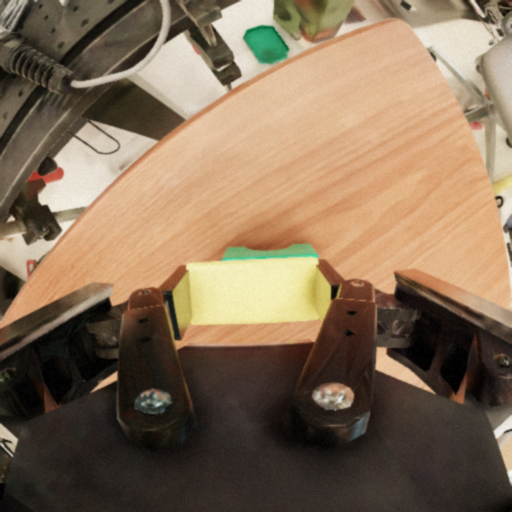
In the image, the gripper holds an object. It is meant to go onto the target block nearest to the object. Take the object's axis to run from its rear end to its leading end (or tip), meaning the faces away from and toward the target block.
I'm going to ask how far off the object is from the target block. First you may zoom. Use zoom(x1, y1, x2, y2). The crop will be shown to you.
zoom(140, 150, 360, 370)
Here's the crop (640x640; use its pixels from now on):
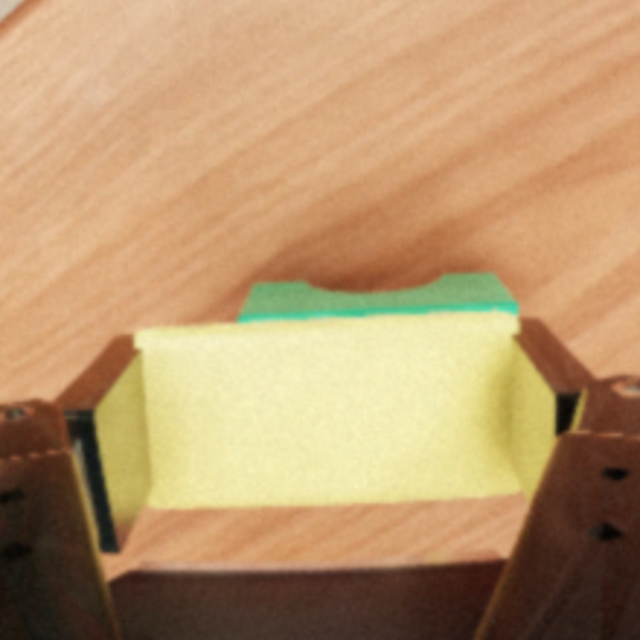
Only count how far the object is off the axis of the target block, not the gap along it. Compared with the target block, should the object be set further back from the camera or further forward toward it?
Further back
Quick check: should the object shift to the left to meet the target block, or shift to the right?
It should shift to the right.
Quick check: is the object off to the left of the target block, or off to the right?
It's off to the left.
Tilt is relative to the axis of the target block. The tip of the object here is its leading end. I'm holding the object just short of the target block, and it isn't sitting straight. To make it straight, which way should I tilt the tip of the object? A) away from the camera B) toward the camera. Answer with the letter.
B
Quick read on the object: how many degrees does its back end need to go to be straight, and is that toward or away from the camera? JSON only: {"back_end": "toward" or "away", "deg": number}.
{"back_end": "away", "deg": 14}
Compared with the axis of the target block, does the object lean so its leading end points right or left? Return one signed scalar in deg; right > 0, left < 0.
-1
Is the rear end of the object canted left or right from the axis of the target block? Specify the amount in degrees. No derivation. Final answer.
right, 1°
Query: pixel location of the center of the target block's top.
(381, 373)
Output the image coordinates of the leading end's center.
(329, 401)
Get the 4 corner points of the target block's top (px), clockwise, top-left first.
(234, 315), (520, 301), (517, 427), (247, 441)
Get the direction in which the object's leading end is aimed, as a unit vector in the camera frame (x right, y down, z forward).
[0.01, -0.03, 1.00]
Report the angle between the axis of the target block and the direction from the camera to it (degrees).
21°
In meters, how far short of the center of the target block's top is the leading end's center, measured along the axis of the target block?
0.0333 m
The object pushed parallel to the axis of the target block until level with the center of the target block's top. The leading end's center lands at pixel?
(333, 340)
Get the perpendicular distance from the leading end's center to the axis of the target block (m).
0.0128 m
